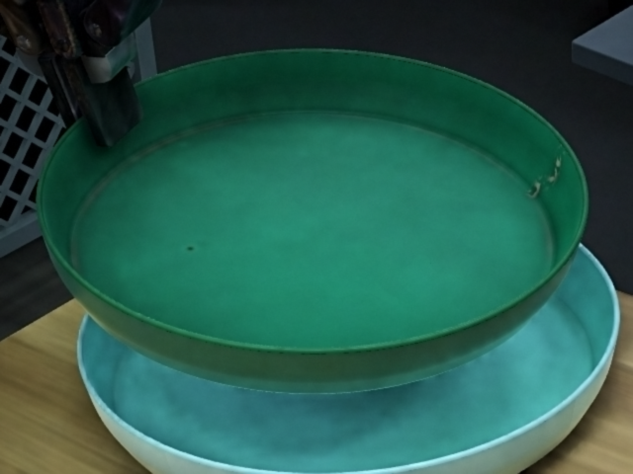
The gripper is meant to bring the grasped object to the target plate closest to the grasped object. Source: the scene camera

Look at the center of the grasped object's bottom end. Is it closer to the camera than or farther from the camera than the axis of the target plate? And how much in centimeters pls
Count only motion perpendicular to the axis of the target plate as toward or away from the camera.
0.95 cm farther
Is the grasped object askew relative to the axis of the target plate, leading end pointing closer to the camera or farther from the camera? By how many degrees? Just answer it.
5° farther
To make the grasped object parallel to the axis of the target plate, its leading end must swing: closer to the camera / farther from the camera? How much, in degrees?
5° closer
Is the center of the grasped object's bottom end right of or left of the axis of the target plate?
left
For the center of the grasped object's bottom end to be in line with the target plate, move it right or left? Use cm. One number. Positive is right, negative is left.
0.93
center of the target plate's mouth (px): x=346, y=314
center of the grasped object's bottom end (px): x=312, y=241
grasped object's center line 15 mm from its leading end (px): x=312, y=204
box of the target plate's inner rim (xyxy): [82, 188, 613, 471]
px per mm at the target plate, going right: 2.9
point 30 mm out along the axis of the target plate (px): x=339, y=238
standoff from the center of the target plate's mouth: 2.42 cm
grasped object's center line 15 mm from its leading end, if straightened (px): x=308, y=202
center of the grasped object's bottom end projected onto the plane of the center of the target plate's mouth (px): x=318, y=302
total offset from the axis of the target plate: 1.34 cm
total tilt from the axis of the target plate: 7°
